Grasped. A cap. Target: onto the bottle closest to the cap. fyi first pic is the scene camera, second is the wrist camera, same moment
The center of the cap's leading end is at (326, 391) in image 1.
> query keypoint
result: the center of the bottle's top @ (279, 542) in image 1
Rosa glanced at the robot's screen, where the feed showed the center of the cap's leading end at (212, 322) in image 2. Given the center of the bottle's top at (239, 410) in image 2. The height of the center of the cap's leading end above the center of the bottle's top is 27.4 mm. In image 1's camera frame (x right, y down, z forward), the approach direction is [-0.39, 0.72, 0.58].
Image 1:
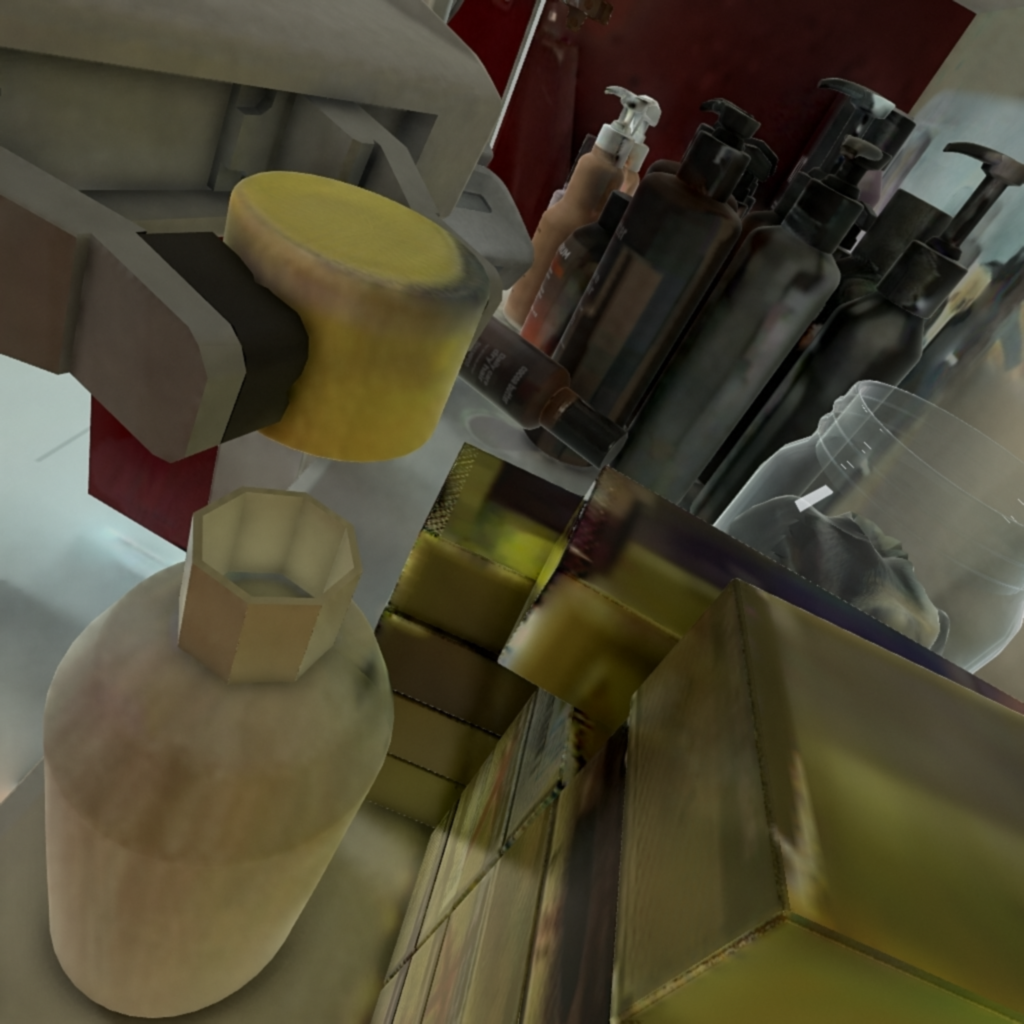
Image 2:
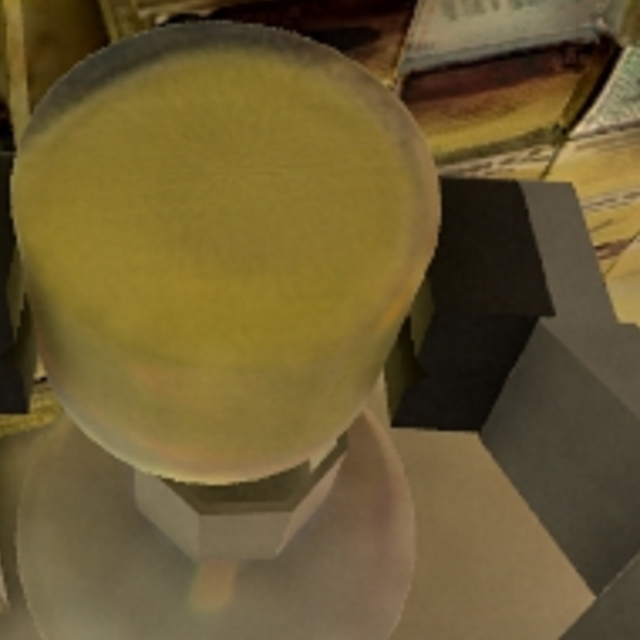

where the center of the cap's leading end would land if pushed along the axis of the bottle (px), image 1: (289, 522)
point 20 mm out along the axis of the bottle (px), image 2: (253, 337)

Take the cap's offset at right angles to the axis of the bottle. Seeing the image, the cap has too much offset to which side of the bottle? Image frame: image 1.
The right

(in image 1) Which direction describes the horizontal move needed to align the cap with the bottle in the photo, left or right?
Left
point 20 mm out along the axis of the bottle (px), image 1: (305, 448)

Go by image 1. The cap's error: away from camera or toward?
Away from the camera.

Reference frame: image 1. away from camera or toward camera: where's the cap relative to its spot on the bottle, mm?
away from camera, 5 mm
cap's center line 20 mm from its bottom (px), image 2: (225, 205)
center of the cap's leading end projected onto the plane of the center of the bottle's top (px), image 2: (201, 427)

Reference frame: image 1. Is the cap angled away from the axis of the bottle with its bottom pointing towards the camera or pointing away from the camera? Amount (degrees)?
0°
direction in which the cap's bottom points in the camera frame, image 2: [-0.08, 0.53, 0.84]
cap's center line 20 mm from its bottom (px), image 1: (362, 267)
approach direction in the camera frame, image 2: [-0.08, 0.52, 0.85]

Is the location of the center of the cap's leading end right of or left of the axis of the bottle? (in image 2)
left

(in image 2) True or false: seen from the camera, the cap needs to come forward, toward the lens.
False
